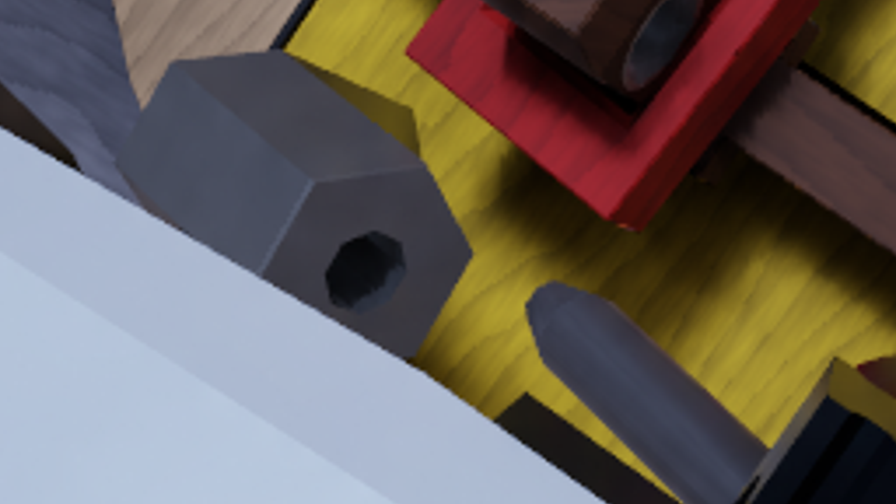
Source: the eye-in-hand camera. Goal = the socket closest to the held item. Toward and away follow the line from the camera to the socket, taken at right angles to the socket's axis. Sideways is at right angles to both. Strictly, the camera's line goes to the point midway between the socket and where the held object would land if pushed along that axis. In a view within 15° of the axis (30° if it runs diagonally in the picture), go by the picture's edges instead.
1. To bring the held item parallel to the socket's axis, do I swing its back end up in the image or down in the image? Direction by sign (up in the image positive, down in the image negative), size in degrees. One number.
4
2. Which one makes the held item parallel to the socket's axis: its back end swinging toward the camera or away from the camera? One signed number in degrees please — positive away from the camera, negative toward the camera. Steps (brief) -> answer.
If it were straight, the held item would be seen about 41° from end-on
It's seen about 48° from end-on
Its back end leans 48 - 41 = 7° away from the camera, so its leading end points toward the camera
So: -7
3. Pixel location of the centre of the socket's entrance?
(366, 272)
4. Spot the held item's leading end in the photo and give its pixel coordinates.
(544, 300)
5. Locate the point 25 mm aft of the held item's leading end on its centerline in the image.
(720, 470)
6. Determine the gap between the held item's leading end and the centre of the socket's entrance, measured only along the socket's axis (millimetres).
24.9 mm
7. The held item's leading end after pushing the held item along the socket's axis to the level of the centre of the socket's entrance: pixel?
(401, 185)
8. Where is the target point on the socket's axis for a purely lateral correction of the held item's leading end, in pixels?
(504, 394)
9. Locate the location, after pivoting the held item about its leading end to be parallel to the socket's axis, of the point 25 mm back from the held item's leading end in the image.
(715, 438)
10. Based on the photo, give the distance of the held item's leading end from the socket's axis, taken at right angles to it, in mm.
8.7 mm
